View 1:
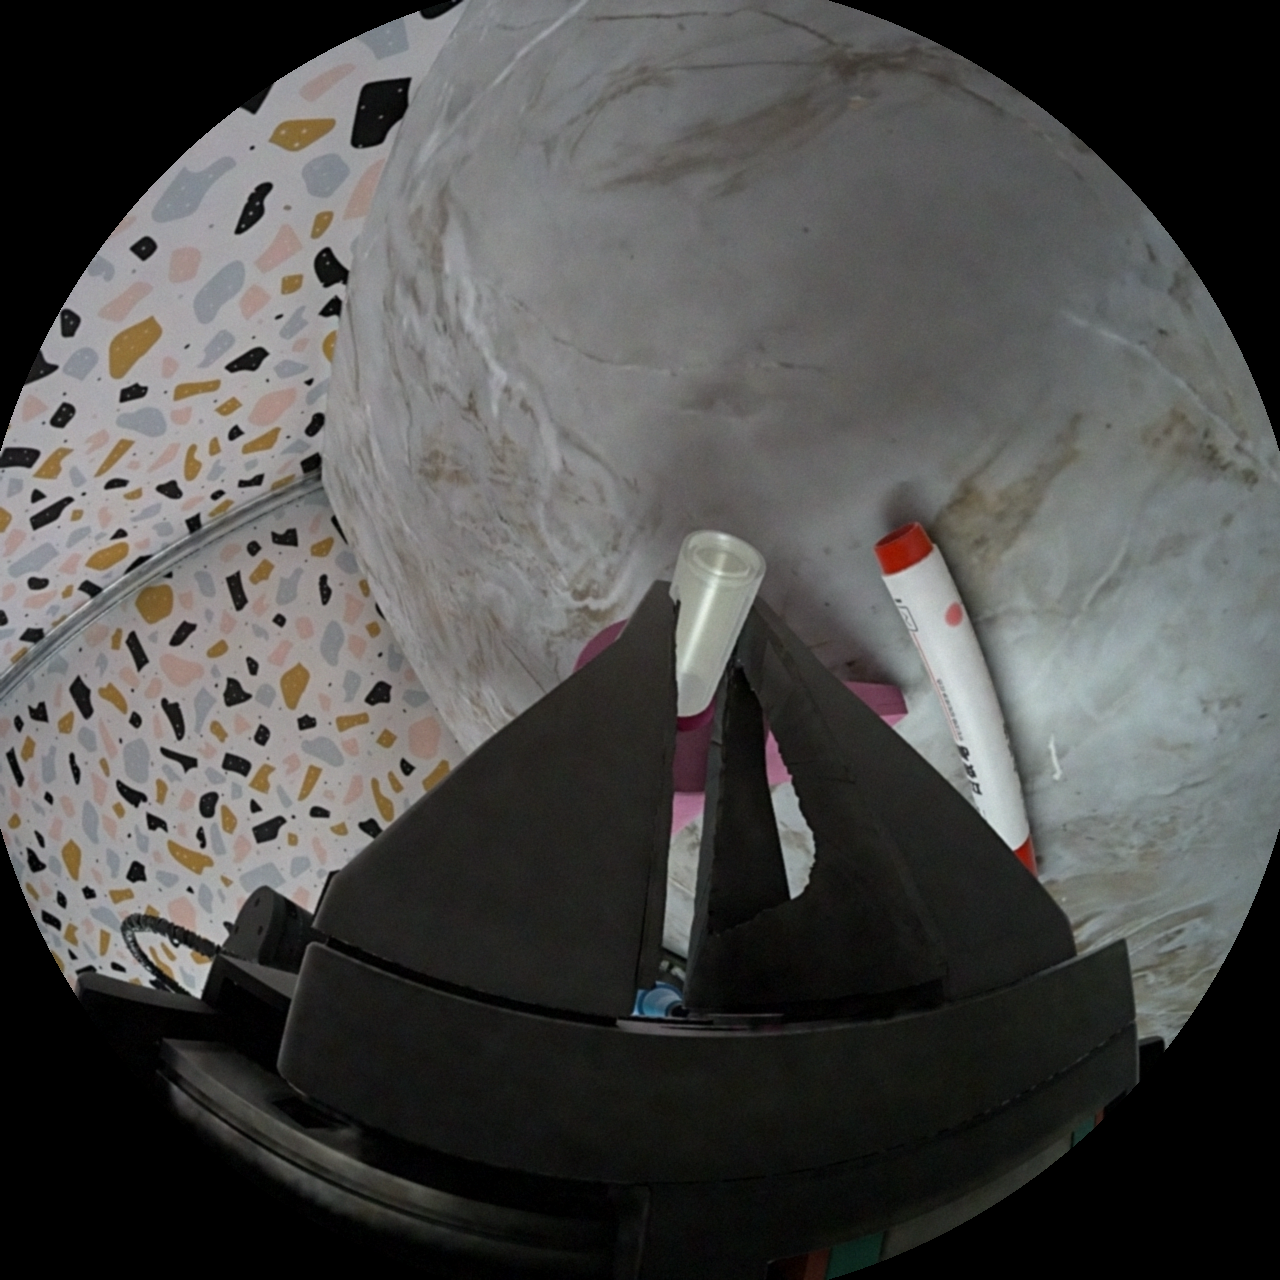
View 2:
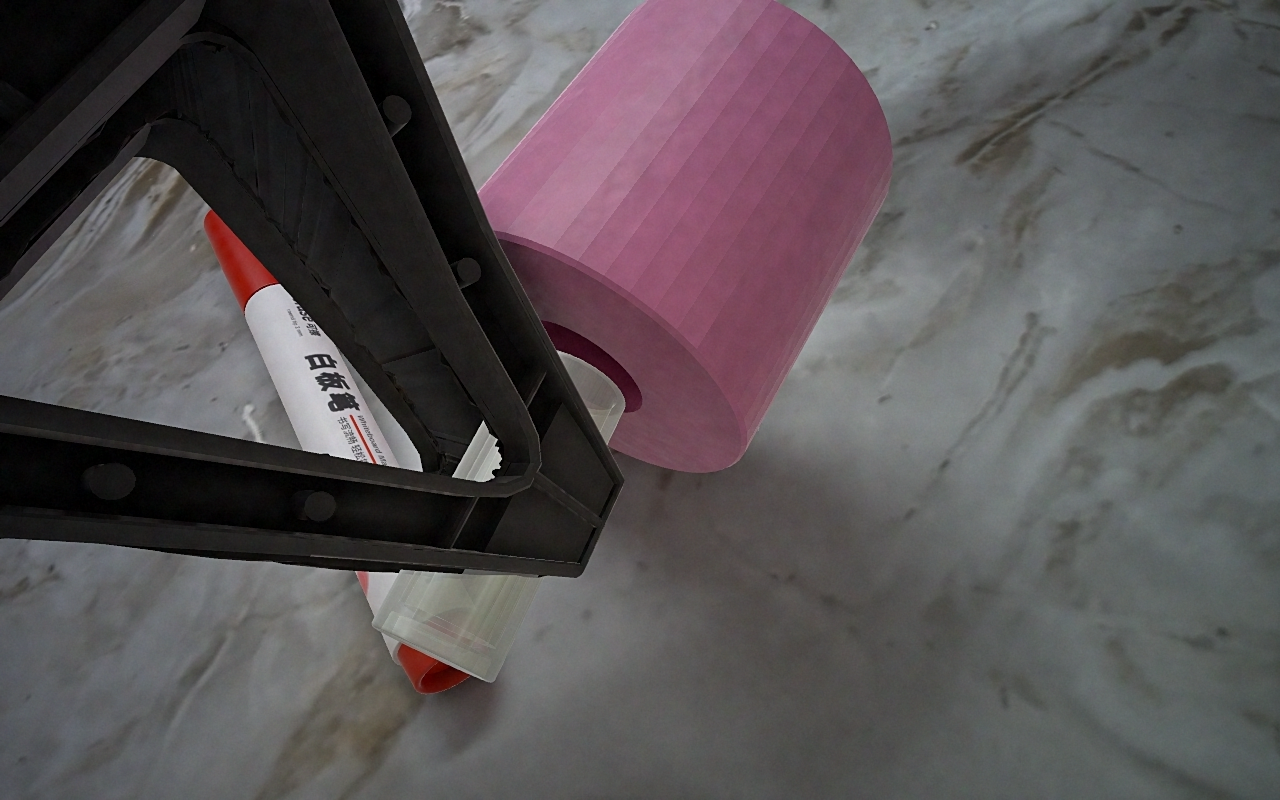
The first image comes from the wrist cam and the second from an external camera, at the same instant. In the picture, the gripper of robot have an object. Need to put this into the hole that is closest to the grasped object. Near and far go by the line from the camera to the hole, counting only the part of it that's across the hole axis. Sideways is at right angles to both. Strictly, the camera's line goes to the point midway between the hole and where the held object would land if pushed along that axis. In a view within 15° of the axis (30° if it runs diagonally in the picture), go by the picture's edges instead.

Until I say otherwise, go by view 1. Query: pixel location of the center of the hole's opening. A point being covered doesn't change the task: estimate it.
(676, 694)
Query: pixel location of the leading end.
(678, 688)
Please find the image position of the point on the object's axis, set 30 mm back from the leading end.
(714, 582)
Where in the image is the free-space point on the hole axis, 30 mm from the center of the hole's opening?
(727, 605)
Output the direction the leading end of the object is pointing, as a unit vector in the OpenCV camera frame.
[-0.15, 0.69, 0.71]
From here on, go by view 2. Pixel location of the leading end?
(572, 382)
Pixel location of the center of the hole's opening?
(580, 368)
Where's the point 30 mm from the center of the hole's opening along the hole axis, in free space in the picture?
(442, 567)
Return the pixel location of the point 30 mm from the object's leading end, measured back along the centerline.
(458, 599)
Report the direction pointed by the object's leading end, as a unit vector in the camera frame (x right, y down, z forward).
[0.39, -0.82, 0.41]
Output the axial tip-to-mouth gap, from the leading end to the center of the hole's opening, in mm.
2 mm
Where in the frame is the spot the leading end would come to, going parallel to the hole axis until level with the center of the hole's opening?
(581, 368)
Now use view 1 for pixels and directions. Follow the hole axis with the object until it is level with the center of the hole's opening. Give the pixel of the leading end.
(675, 694)
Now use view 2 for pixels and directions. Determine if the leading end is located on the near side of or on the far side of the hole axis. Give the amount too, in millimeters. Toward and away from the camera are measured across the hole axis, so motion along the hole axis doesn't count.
0 mm
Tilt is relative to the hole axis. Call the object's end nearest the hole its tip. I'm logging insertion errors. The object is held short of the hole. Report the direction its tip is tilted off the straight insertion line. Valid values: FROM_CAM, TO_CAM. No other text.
FROM_CAM
